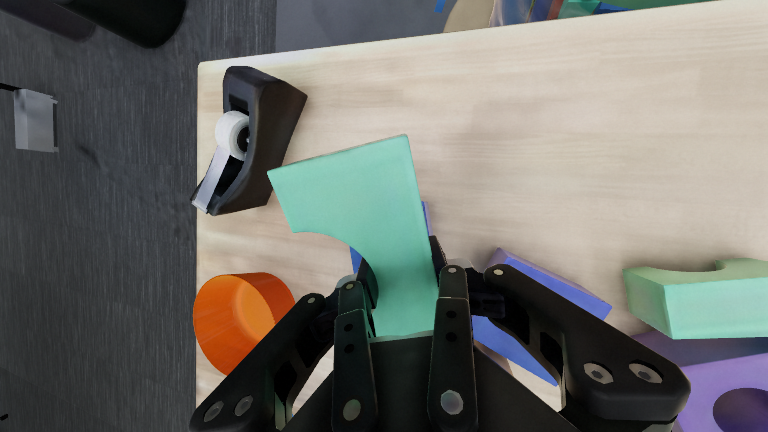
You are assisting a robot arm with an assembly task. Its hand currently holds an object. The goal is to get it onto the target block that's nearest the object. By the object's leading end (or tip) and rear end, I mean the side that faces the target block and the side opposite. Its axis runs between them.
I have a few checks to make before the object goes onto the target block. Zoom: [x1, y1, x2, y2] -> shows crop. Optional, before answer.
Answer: [220, 60, 550, 390]
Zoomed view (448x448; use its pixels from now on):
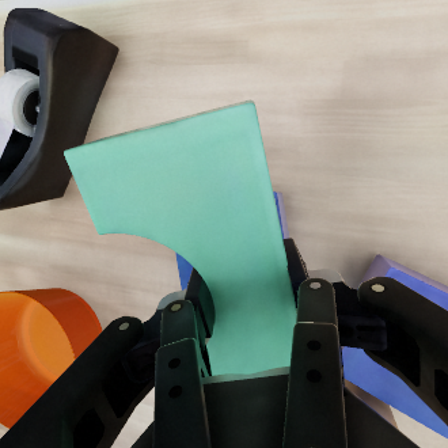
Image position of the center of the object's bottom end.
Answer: (215, 256)
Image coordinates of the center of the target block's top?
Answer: (228, 256)
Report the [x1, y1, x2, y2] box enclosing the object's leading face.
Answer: [103, 98, 304, 365]
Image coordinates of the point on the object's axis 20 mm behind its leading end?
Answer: (212, 276)
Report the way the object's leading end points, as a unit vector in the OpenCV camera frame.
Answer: [0.07, -0.36, 0.93]
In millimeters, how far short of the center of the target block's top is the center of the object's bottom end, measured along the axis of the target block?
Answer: Unclear from this far: about 23 to 45 mm. A closer look would help.
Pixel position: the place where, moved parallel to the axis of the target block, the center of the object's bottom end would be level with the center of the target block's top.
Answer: (231, 246)
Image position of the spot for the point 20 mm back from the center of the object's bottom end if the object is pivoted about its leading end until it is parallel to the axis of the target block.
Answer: (203, 264)
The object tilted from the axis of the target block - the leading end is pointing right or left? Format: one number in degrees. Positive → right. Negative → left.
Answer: -11.3
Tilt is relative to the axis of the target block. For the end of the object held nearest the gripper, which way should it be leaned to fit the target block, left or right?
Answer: left
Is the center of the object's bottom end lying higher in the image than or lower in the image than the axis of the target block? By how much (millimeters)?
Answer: Higher, 6.7 mm
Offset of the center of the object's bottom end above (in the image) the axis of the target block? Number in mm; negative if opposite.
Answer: 6.7
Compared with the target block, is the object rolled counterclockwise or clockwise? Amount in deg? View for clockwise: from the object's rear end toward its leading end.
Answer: Counterclockwise, 1.4 deg
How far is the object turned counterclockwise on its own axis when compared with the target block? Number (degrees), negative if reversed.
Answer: 1.4
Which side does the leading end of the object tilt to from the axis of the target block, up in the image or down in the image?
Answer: Up
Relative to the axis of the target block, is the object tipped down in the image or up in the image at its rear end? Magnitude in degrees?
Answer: Down, 17.6 deg
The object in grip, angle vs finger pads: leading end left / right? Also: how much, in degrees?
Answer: Right, 1.3 deg
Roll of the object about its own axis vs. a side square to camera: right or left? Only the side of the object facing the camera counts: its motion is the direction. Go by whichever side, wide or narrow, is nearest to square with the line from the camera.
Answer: Left
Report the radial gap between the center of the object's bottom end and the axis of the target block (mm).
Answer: 6.9 mm
